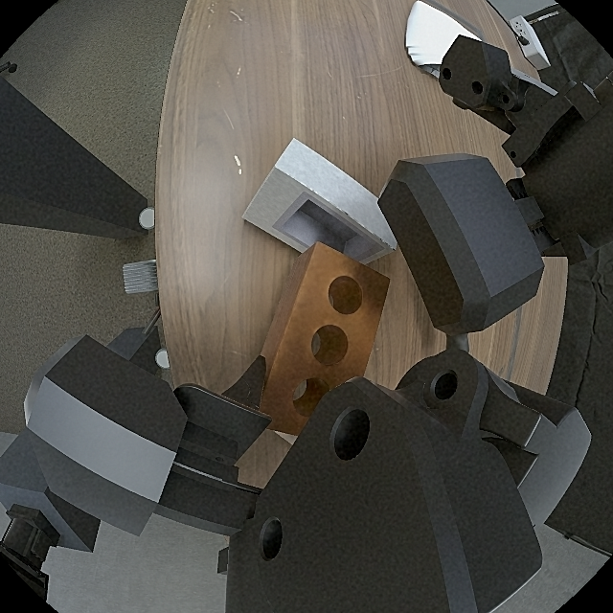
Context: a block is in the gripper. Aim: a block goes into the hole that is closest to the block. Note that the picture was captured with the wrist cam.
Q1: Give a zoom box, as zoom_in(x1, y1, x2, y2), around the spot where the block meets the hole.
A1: zoom_in(150, 120, 470, 440)
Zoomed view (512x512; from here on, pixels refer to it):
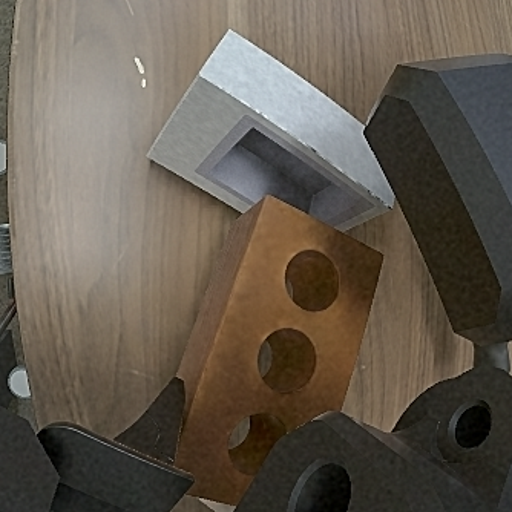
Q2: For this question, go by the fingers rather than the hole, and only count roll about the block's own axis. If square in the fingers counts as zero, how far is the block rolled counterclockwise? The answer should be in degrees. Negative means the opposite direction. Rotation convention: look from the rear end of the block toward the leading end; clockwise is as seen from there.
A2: 1
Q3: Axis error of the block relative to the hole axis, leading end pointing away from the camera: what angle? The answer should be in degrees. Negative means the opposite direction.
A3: -9
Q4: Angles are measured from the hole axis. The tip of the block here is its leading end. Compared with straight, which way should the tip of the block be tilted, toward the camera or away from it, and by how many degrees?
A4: Away from the camera, 9°
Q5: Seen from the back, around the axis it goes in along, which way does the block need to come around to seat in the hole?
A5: Clockwise
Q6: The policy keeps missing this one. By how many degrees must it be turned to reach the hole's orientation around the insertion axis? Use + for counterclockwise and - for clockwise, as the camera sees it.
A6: -6°
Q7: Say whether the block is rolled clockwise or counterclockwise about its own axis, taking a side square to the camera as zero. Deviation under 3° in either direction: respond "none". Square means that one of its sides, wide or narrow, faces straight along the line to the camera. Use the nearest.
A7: clockwise
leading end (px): x=305, y=236
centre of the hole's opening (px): x=280, y=186
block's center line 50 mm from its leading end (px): x=264, y=362
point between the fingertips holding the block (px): x=234, y=418
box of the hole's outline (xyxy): [207, 126, 360, 233]
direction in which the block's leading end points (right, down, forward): [0.32, -0.92, 0.21]
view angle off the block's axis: 68°
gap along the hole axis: 0.0195 m
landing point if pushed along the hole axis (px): x=317, y=197
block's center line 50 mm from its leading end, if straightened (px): x=265, y=358
